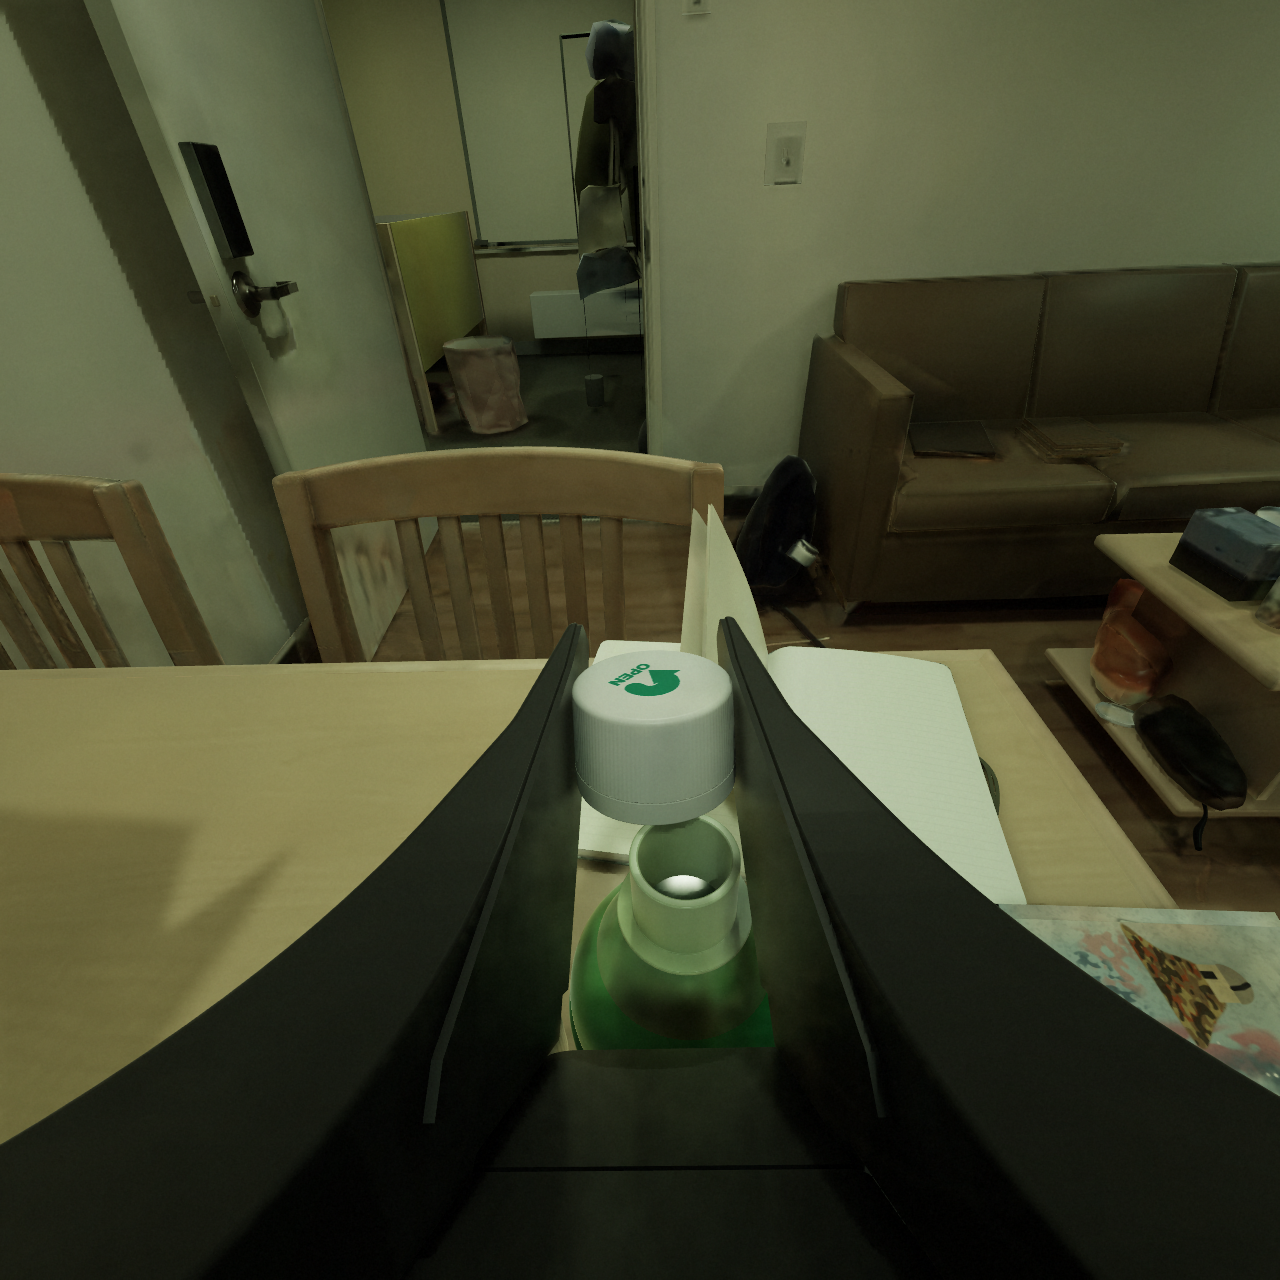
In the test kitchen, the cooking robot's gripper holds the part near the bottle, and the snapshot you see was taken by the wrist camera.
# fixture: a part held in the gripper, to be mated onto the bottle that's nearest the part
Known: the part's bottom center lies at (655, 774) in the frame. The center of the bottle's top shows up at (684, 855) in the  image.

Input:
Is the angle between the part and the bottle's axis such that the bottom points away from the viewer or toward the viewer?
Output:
toward

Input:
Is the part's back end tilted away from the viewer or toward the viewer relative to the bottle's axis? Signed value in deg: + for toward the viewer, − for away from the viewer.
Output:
-13.5

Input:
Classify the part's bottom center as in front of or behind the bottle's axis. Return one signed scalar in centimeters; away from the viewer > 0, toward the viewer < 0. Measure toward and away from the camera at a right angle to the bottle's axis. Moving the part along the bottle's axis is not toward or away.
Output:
-0.10

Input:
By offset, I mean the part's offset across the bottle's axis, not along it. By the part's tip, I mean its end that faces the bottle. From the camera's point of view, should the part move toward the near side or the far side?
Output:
Toward the far side.

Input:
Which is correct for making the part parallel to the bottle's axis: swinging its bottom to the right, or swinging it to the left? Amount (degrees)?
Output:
0.8 deg left
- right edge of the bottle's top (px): (741, 855)
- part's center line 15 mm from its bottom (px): (652, 707)
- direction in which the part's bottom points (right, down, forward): [0.05, 0.92, 0.39]
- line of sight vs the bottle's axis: 34.4 deg
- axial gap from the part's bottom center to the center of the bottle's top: 2.83 cm
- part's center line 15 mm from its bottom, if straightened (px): (653, 718)
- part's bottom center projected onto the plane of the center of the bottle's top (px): (659, 859)
